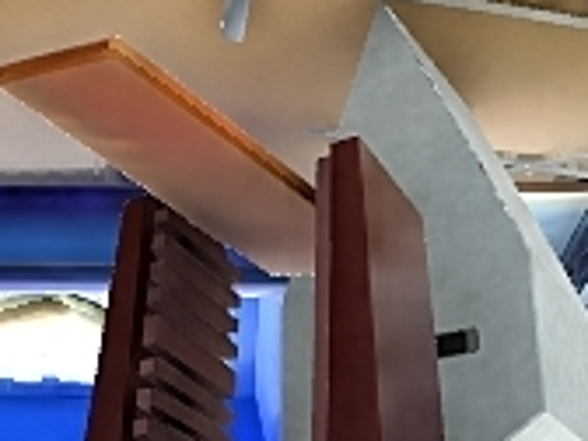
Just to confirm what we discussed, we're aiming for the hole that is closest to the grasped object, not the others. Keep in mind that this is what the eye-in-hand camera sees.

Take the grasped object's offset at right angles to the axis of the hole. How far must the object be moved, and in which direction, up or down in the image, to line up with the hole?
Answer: 3.8 mm down
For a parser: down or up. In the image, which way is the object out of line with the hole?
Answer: up
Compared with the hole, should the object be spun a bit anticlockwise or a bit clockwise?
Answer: anticlockwise
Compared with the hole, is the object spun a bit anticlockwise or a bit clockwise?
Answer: clockwise
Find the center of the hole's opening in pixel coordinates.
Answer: [402, 353]
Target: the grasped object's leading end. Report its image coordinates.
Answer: [337, 265]
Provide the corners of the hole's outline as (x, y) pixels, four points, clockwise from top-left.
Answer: [340, 354], [466, 330], [468, 352], [340, 375]
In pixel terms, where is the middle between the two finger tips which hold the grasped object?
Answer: [274, 215]
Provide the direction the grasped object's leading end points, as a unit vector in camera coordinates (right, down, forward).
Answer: [0.56, 0.35, 0.75]
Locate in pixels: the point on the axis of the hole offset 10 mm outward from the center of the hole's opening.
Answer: [378, 337]
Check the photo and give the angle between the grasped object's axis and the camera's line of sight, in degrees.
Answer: 35°
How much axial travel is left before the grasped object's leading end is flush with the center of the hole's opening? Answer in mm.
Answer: 32.2 mm
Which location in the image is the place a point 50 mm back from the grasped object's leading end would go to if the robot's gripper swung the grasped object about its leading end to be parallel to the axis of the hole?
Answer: [137, 116]
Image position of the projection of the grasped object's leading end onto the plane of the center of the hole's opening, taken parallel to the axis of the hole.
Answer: [420, 328]
